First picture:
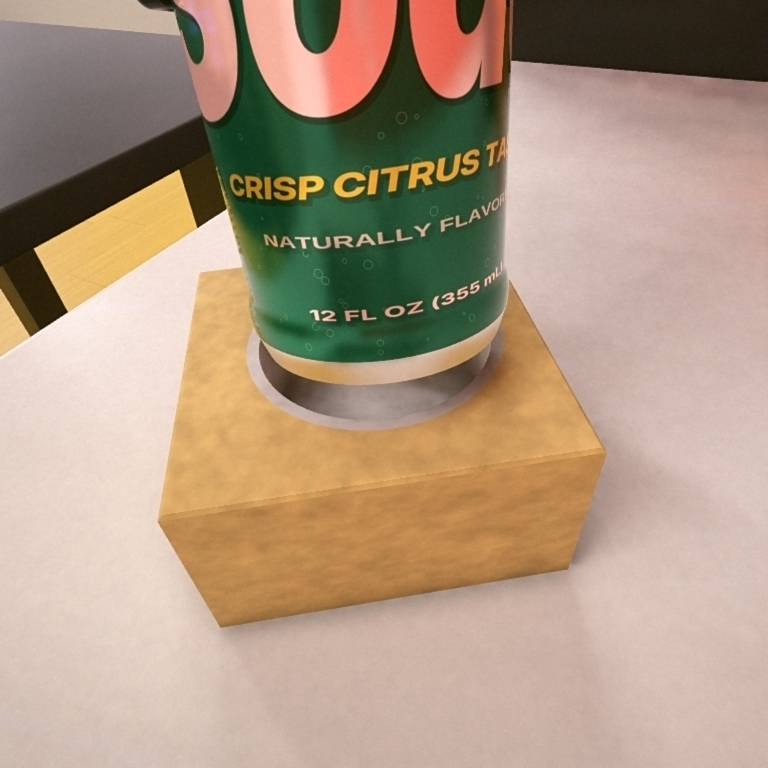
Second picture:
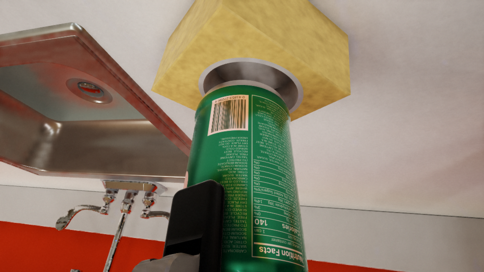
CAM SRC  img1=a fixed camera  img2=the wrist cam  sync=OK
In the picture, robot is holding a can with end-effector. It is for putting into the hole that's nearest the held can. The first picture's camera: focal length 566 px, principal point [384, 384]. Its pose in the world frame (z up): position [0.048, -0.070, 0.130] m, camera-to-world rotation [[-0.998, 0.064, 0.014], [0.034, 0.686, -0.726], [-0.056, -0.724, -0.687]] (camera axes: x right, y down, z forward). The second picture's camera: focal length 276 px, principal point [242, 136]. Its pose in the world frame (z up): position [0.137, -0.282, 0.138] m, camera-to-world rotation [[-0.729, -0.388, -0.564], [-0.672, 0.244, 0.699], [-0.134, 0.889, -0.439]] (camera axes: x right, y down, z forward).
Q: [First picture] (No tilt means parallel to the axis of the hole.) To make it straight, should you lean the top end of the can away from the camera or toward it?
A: toward
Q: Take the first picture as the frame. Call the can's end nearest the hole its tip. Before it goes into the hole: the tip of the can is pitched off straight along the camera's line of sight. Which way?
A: Toward the lens
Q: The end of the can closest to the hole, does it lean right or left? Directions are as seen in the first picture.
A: It leans right.
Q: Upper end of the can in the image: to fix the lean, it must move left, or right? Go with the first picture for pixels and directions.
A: right
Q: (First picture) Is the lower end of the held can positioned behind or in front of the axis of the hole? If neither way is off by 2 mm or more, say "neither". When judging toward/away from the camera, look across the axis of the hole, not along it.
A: in front
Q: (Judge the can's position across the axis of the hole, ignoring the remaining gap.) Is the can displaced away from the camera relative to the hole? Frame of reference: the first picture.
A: No
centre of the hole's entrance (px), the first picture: [374, 335]
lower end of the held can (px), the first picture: [382, 324]
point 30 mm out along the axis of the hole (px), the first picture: [364, 220]
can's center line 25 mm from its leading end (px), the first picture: [369, 211]
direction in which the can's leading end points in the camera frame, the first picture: [0.11, 0.85, 0.52]
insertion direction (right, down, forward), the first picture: [0.06, 0.72, 0.69]
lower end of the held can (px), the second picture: [242, 111]
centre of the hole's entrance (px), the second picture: [250, 94]
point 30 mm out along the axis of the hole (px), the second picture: [243, 140]
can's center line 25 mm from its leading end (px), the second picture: [241, 146]
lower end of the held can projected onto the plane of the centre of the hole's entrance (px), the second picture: [244, 100]
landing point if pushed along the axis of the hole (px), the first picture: [384, 353]
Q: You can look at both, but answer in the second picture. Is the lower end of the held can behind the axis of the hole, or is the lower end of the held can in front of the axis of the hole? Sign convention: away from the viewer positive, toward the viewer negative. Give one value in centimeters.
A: 0.7
